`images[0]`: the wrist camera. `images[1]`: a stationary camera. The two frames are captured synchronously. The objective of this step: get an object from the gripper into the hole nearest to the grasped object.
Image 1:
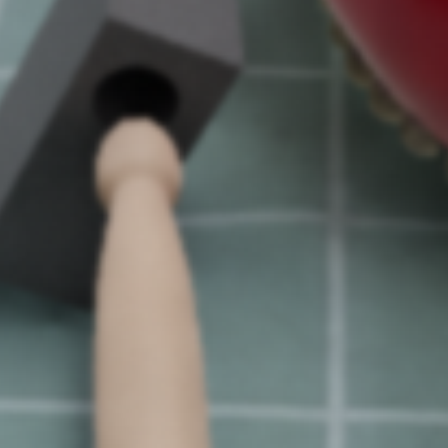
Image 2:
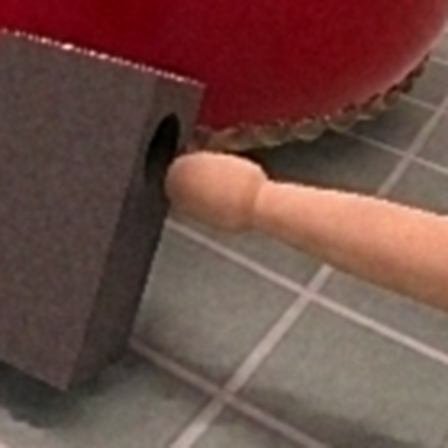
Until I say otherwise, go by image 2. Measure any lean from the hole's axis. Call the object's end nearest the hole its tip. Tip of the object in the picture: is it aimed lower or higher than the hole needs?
lower

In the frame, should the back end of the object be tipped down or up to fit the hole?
down

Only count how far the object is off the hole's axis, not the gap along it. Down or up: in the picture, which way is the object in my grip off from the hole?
down

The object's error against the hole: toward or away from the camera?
Away

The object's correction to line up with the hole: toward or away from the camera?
Toward
